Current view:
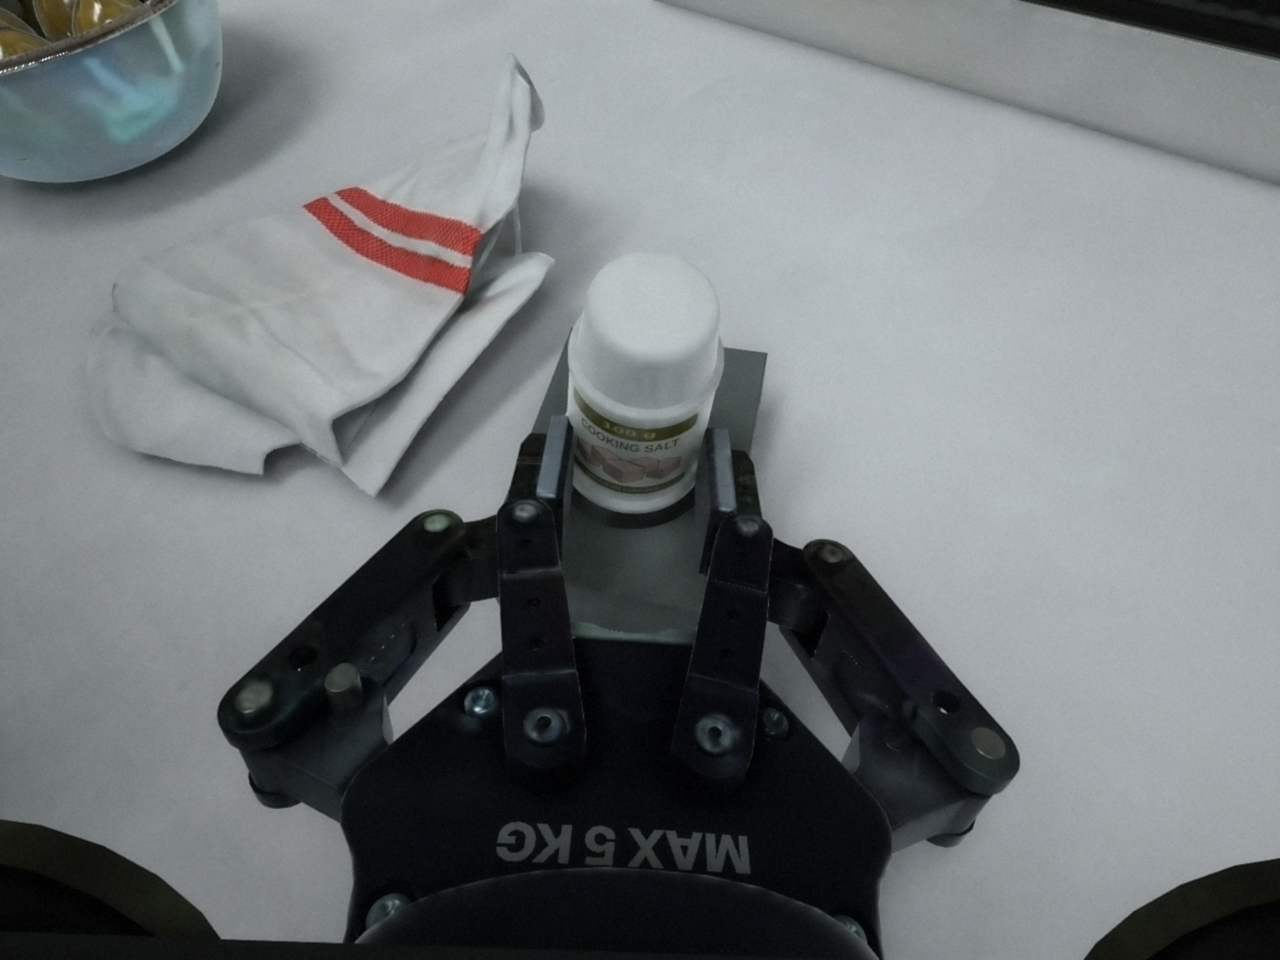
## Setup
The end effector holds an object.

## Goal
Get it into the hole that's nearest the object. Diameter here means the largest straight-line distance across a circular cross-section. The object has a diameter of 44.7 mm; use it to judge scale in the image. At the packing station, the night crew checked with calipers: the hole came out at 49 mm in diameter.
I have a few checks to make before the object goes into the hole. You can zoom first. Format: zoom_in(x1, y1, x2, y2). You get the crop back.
zoom_in(430, 130, 890, 590)
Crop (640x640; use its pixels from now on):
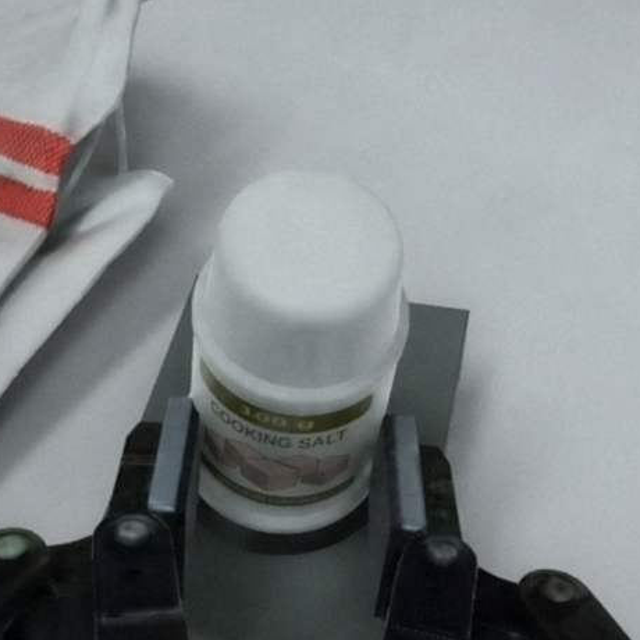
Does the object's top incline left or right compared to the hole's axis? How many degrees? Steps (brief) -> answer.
Leading end at (282, 440)
50 mm back along its center line: (301, 307)
If it were straight, that would be at (265, 273)
The difference has a component of 32.3 px right
At about 5.76 px/mm, that's 32.3 / 5.76 = 5.6 mm
Its top leans asin(5.6 / 50) = 6° that way, so its leading end points left
=> 6° right
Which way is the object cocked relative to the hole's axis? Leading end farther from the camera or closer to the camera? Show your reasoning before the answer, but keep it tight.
Leading end at (282, 440)
50 mm back along its center line: (301, 307)
If it were straight, that would be at (265, 273)
The difference has a component of 33.1 px closer to the camera
At about 4.19 px/mm, that's 33.1 / 4.19 = 7.9 mm
Its top leans asin(7.9 / 50) = 9° that way, so its leading end points farther from the camera
=> Farther
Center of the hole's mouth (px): (285, 460)
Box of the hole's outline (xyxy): [178, 376, 394, 555]
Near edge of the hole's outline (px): (295, 555)
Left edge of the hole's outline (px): (177, 471)
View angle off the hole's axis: 35°
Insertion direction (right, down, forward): [0.05, 0.54, 0.84]
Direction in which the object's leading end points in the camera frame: [-0.07, 0.41, 0.91]
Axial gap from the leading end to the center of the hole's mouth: 8.6 mm
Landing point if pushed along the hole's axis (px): (284, 462)
